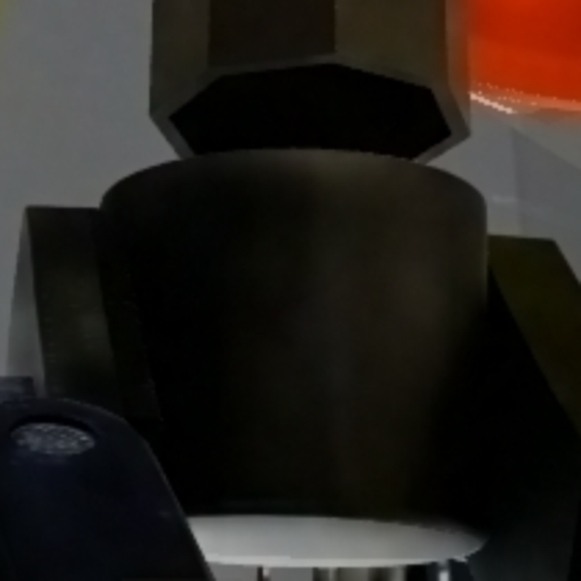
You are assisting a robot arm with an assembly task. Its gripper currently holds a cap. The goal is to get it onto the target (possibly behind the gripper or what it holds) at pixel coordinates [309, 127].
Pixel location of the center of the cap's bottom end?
(290, 205)
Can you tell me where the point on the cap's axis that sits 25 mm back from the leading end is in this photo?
(288, 524)
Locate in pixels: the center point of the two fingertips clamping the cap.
(268, 333)
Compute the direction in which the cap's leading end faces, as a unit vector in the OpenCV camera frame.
[0.05, -0.95, 0.32]
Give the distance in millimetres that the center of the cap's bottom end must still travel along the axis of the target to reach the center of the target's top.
5.6 mm
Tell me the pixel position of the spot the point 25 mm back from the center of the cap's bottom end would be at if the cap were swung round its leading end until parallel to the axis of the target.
(290, 517)
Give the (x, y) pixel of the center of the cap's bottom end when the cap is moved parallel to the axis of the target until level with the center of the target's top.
(290, 141)
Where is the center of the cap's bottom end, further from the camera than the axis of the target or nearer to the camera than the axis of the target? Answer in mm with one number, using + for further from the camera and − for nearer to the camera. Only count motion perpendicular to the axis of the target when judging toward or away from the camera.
2.7
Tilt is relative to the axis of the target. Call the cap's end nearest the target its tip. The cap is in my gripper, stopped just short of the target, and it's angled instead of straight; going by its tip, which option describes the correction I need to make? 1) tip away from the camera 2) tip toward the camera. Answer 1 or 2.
1
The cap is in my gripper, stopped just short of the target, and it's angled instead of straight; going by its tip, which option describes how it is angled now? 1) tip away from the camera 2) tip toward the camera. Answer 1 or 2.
2
